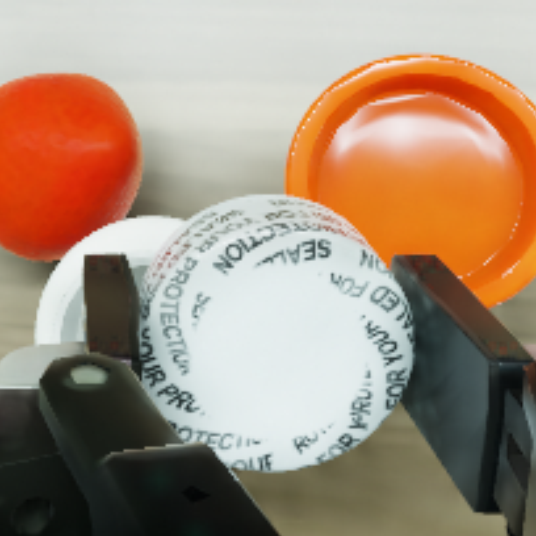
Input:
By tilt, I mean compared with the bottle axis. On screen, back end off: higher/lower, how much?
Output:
Lower, 26°

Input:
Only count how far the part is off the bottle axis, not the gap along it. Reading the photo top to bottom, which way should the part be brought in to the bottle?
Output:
Toward the bottom

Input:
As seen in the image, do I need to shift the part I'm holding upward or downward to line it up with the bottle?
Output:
downward

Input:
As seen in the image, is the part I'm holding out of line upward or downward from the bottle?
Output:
upward

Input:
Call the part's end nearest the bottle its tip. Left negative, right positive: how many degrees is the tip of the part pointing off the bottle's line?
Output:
-8°

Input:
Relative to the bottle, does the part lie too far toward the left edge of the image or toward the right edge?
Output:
It lies too far toward the right edge.

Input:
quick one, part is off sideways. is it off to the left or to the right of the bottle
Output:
to the right

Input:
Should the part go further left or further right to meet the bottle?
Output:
left
